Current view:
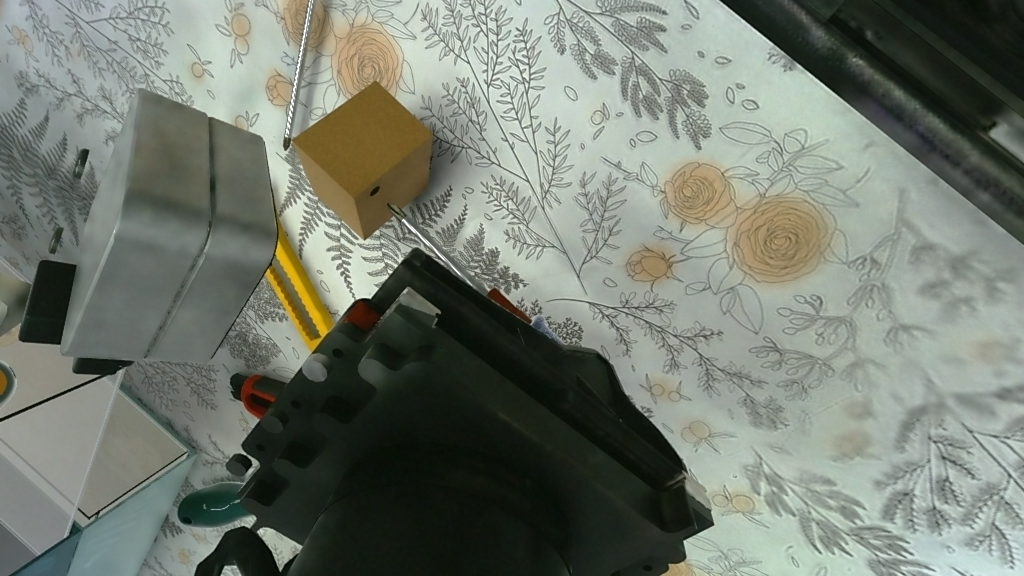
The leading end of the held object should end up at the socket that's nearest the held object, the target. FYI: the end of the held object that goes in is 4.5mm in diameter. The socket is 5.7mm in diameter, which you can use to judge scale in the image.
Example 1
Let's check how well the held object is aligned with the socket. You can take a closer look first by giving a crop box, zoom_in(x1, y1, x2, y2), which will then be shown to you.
zoom_in(350, 160, 450, 260)
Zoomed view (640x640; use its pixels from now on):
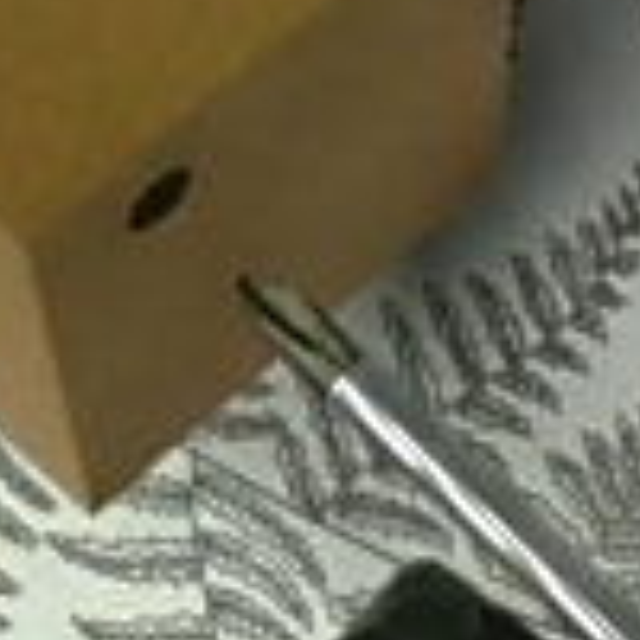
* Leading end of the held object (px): (239, 278)
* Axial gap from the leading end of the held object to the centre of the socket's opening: 6.6 mm

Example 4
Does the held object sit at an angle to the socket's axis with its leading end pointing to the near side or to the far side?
Near side
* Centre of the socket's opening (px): (159, 199)

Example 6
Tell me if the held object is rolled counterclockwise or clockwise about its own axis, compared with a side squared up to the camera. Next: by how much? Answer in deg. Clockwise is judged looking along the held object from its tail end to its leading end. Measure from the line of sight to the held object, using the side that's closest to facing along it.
Can't tell exactly from this view: probably between 41° clockwise and 3° counterclockwise. A closer look or another angle would help.
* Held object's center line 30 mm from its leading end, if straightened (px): (564, 583)
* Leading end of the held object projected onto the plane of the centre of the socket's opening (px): (168, 211)
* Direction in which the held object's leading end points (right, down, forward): [-0.73, -0.68, -0.06]

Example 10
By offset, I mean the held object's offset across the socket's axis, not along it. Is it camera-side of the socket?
No.

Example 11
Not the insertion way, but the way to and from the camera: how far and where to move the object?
2.5 mm closer to the camera
